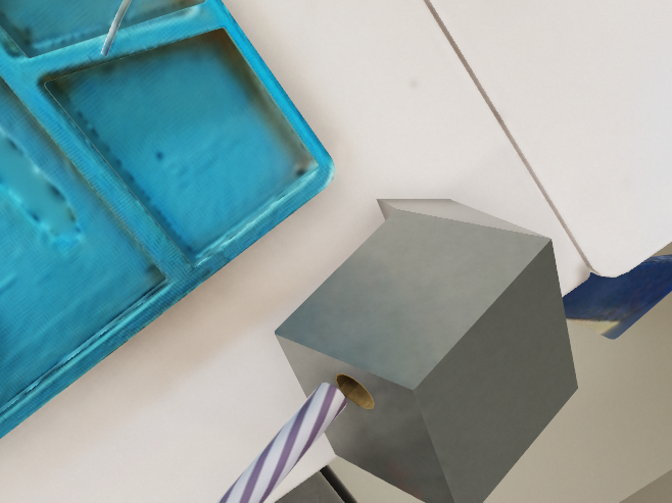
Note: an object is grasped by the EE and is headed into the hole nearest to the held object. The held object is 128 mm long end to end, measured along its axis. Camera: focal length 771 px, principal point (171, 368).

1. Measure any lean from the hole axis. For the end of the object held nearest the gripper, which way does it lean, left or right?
right

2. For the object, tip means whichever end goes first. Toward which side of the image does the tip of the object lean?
Left

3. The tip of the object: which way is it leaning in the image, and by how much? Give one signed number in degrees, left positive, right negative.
2°

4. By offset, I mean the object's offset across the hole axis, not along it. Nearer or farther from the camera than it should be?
farther

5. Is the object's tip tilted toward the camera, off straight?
No.

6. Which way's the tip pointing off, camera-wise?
Away from the camera.

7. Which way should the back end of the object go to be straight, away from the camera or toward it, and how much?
Away from the camera, 3 degrees.

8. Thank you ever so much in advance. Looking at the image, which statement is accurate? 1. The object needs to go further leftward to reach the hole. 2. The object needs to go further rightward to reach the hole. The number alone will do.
2
